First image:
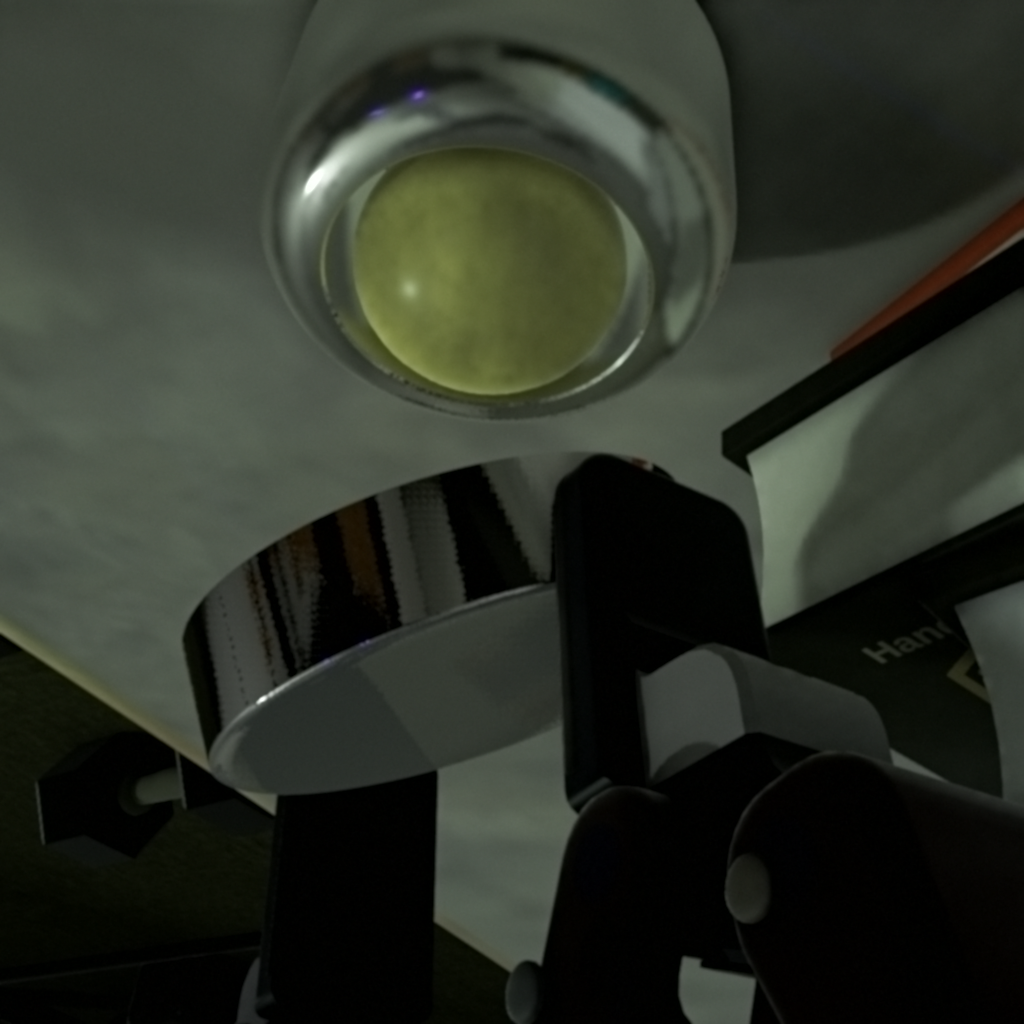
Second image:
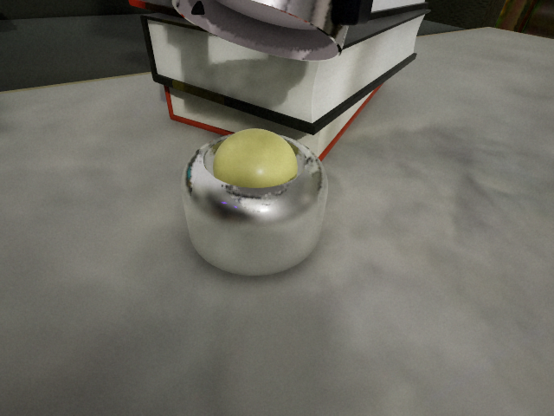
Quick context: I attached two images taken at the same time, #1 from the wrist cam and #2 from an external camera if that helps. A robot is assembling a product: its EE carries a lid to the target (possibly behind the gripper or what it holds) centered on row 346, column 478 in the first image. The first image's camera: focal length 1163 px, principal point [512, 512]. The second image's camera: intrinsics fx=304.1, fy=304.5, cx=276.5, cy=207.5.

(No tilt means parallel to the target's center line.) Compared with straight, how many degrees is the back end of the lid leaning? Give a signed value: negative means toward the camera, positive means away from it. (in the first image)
+12°
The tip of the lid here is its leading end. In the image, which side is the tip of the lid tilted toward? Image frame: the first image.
Left
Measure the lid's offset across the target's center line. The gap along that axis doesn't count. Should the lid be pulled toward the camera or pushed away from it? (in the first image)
pulled
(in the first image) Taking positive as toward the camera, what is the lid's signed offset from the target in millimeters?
-2 mm
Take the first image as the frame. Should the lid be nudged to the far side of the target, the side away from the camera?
No
